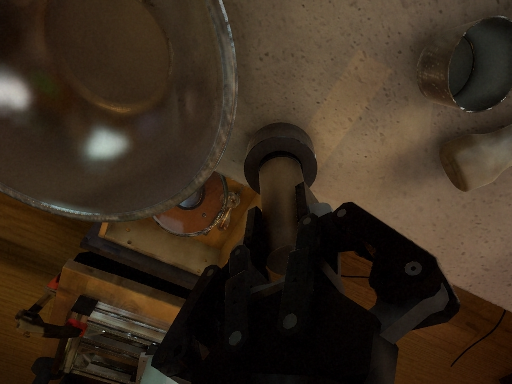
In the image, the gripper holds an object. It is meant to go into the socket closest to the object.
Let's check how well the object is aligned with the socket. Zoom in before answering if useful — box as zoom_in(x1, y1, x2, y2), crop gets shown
zoom_in(190, 100, 360, 270)
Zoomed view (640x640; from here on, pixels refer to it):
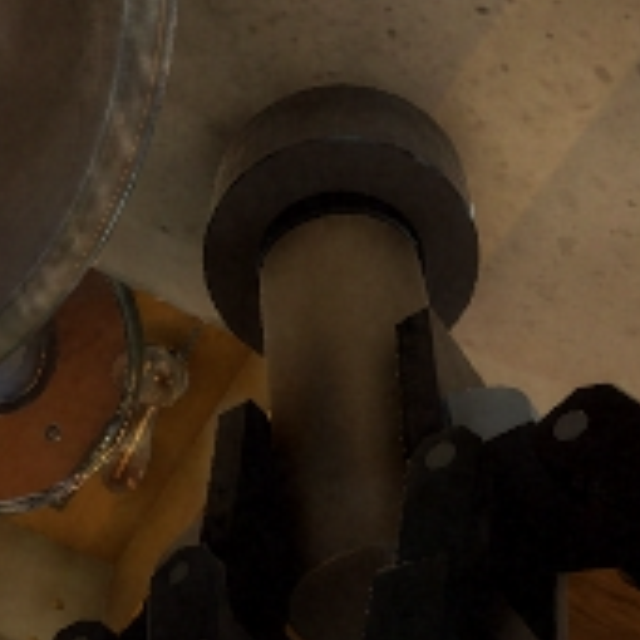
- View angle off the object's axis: 41°

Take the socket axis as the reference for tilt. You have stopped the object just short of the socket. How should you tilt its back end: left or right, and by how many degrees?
Left, 6°

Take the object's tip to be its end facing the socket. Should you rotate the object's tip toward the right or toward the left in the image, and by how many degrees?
Toward the right, 6°
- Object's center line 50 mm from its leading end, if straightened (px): (338, 420)
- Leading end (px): (338, 271)
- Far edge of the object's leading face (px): (337, 330)
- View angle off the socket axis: 30°
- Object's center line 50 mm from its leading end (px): (370, 458)
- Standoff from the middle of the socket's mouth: 5 mm
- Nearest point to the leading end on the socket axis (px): (340, 277)
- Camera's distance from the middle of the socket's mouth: 24.8 cm
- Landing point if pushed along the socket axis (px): (338, 259)

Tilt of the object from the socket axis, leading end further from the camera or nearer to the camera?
Nearer

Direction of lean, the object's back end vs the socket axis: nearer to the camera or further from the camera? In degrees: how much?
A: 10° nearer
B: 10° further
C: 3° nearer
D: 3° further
B
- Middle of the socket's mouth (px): (340, 266)

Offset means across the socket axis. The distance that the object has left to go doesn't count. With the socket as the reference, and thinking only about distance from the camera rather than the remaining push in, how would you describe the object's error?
Closer to the camera than the target

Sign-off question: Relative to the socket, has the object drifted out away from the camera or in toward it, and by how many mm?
In toward the camera, 2 mm
